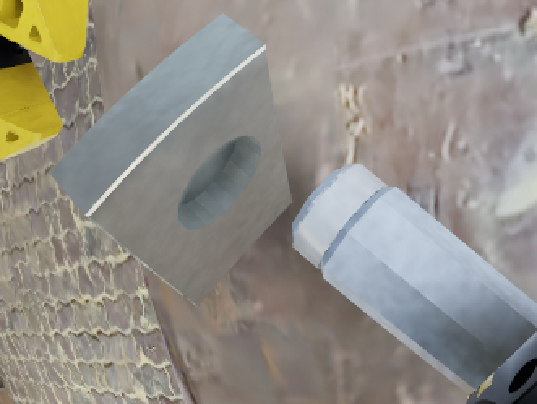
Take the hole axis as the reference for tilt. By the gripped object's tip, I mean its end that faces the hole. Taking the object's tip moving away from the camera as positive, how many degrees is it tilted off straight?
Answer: -4°
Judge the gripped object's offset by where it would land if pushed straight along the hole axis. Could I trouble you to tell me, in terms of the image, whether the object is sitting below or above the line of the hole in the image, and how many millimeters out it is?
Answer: Above, 14.6 mm
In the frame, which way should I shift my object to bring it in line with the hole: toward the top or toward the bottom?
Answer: bottom
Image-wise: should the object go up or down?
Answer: Down
